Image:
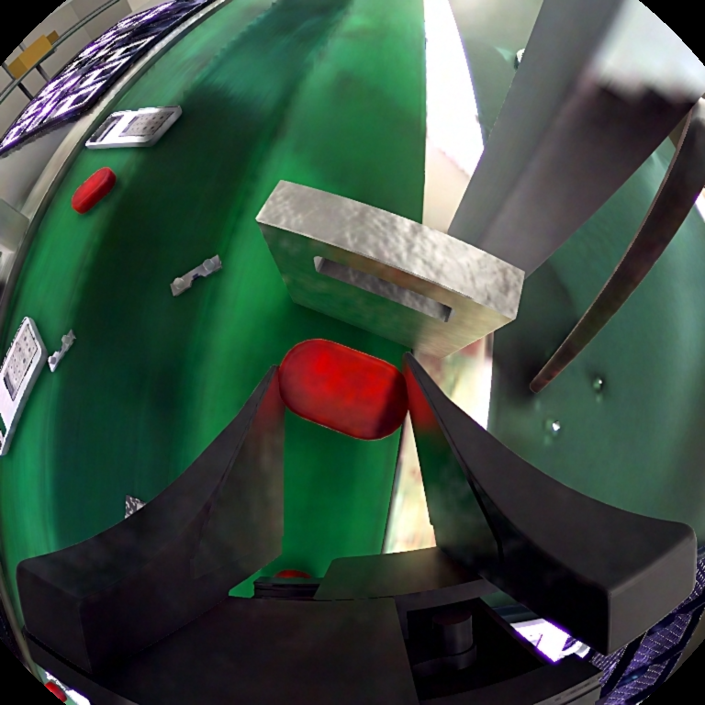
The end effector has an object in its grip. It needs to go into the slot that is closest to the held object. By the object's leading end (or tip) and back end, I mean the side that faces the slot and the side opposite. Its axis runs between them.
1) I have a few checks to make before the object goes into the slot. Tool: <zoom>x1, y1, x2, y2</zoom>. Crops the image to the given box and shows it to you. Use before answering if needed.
<zoom>250, 190, 500, 440</zoom>
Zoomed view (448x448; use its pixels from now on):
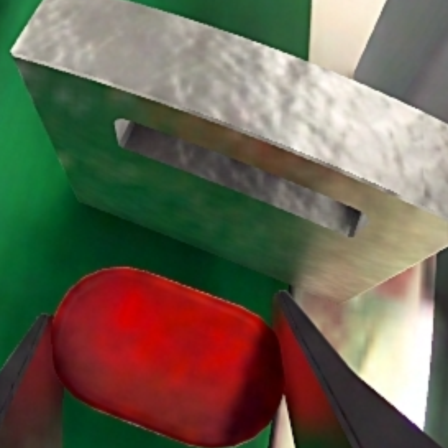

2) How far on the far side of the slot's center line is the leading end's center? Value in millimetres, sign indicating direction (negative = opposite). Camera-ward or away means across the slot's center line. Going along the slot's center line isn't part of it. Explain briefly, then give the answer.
Leading end at [192, 291], slot at [239, 177]
Gap along the axis ≈ 23.9 mm
Pushed straight in, it lands at [228, 202]
Its miss has a component of 27.5 px to the far side
Scale that way ≈ 1.56 px/mm
Offset = 27.5 / 1.56 = 17.6 mm
Answer: 17.6

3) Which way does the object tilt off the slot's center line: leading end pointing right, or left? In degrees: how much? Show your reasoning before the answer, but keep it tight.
Leading end at [192, 291]
30 mm back along its center line: [147, 411]
If it were straight, that would be at [144, 409]
The difference has a component of 3.3 px right
At about 4.32 px/mm, that's 3.3 / 4.32 = 0.8 mm
Its back end leans asin(0.8 / 30) = 2° that way, so its leading end points left
Answer: 2 degrees left
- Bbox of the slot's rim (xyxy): [114, 120, 368, 235]
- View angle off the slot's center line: 67 degrees
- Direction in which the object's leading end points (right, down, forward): [0.35, -0.92, 0.17]
